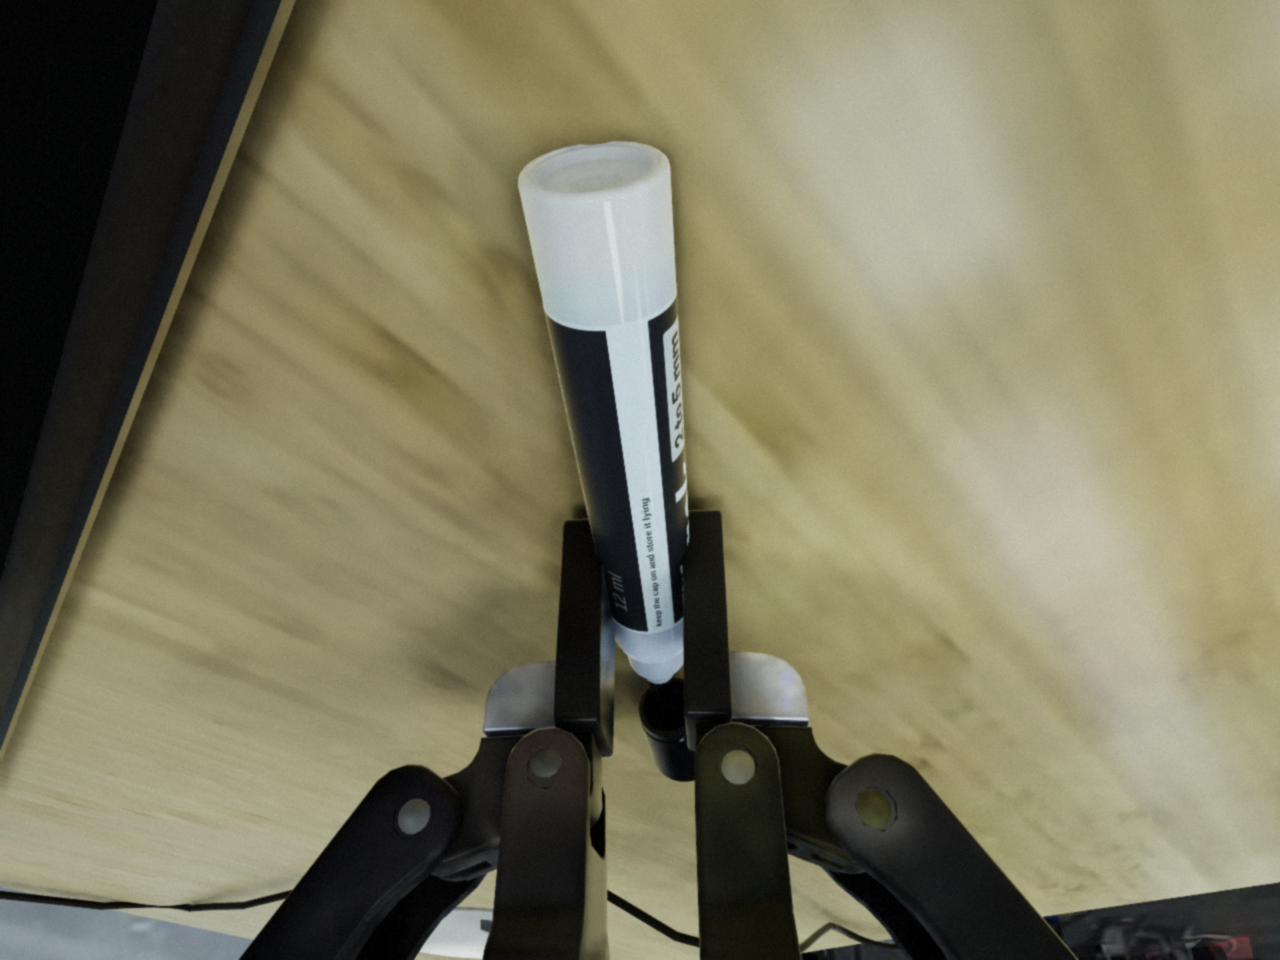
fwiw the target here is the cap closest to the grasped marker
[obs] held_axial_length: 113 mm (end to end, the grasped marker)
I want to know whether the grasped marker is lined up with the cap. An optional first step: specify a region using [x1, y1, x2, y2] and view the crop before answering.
[570, 630, 810, 870]
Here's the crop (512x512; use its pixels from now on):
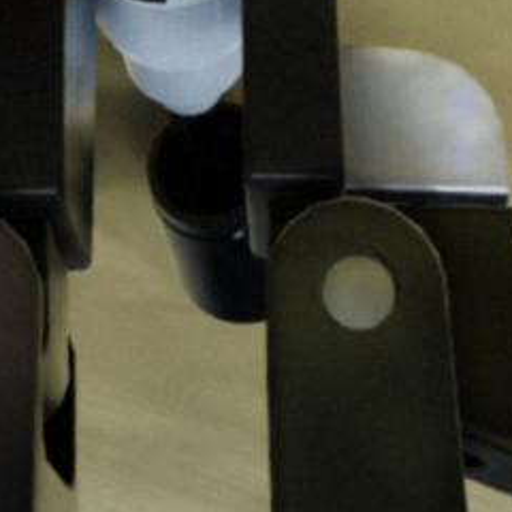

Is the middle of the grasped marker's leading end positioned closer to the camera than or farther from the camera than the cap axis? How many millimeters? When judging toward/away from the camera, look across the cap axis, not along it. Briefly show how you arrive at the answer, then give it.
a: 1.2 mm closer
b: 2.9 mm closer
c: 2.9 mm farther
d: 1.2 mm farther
Leading end at (185, 123), cap at (211, 160)
Gap along the axis ≈ 14.5 mm
Pushed straight in, it lands at (213, 186)
Its miss has a component of 24.3 px closer to the camera
Scale that way ≈ 8.24 px/mm
Offset = 24.3 / 8.24 = 2.9 mm
So: b
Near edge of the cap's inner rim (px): (232, 211)
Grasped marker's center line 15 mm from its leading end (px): (174, 41)
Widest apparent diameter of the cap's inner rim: 117 px
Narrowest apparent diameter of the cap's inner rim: 105 px
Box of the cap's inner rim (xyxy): [155, 107, 268, 215]
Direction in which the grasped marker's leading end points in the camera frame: [0.09, 0.73, 0.68]
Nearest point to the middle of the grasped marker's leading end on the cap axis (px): (184, 96)
